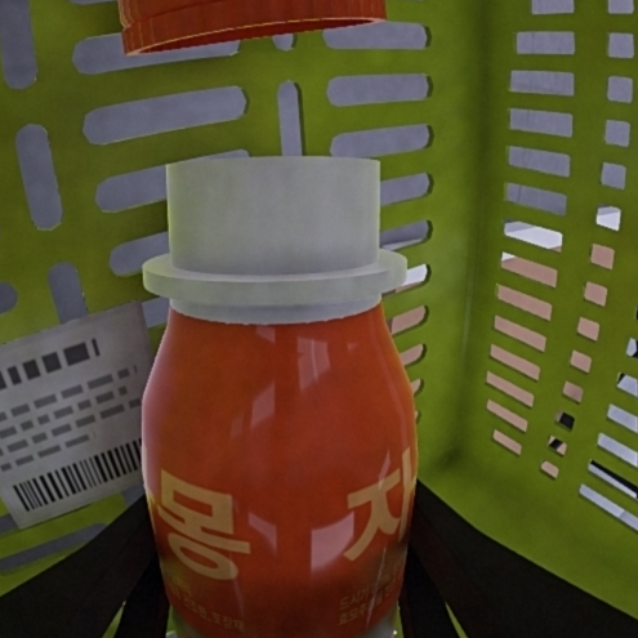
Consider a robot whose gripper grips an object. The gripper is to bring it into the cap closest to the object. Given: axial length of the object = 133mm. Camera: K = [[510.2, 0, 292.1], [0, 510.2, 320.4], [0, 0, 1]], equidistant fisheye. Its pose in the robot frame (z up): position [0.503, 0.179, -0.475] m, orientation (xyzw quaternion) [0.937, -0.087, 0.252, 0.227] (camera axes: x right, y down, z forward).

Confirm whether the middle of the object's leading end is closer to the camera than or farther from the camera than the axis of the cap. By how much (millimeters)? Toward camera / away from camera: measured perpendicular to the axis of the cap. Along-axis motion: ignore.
Unclear from this view: probably between 4 mm closer and 13 mm farther. I'd look again from closer, or from another side.

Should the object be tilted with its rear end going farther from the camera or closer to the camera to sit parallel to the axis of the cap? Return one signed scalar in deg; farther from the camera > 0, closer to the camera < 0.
+14

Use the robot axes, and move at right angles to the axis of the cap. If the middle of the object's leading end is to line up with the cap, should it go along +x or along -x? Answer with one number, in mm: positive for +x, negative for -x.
0

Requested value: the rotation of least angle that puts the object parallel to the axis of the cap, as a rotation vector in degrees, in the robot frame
[10, 1, 12]

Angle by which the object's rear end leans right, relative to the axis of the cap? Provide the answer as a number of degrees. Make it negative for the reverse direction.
-7

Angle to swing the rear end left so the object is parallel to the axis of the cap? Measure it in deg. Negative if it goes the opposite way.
-7

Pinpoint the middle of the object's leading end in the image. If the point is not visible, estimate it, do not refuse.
x=272, y=162

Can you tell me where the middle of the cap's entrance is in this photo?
x=255, y=33

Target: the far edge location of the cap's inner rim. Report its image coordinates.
x=256, y=37

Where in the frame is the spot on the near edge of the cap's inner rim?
x=254, y=25

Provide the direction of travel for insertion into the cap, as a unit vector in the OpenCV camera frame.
[-0.12, -0.86, -0.50]

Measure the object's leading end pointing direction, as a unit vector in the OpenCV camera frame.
[-0.01, -0.96, -0.27]

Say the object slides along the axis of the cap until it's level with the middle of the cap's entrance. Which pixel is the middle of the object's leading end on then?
x=255, y=33

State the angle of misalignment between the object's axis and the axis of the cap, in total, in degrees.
16
